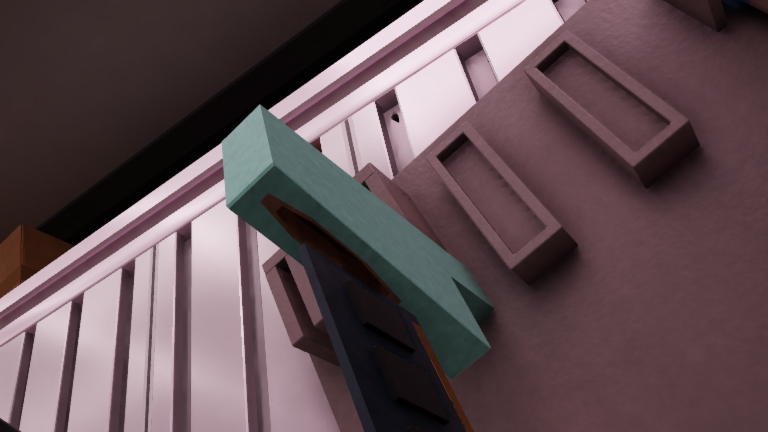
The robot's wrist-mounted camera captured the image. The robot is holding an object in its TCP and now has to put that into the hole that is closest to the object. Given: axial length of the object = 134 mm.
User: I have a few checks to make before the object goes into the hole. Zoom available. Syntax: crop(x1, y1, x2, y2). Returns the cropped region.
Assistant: crop(120, 22, 530, 432)
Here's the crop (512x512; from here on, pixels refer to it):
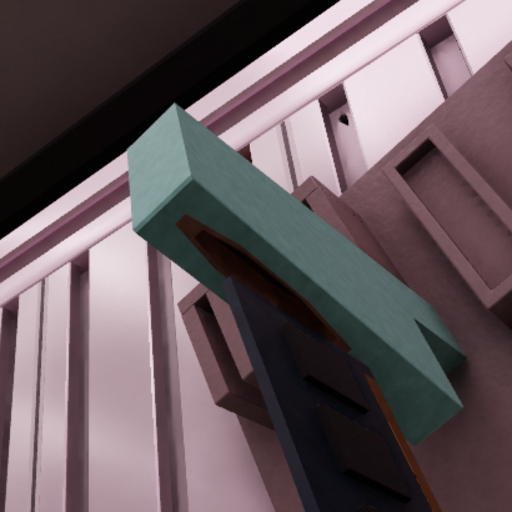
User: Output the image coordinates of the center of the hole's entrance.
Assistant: (270, 291)
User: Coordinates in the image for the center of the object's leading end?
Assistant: (301, 328)
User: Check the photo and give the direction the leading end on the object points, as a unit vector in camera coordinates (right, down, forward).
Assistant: [-0.34, -0.62, 0.71]
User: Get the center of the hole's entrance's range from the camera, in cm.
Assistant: 12.9 cm
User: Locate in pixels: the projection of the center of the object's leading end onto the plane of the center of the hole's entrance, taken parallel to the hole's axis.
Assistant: (273, 250)
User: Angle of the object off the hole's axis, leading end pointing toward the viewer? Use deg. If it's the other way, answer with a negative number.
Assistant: 12
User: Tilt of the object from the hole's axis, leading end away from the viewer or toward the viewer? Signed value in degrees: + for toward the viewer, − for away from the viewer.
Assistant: 12
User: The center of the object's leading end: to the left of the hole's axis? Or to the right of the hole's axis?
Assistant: right
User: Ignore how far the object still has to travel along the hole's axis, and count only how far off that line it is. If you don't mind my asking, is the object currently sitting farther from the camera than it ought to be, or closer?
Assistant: closer
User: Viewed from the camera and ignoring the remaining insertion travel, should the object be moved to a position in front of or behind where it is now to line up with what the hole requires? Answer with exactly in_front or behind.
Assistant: behind
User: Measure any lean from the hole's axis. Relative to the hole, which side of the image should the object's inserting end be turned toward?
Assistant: Right
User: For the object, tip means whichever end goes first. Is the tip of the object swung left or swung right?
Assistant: It's swung left.
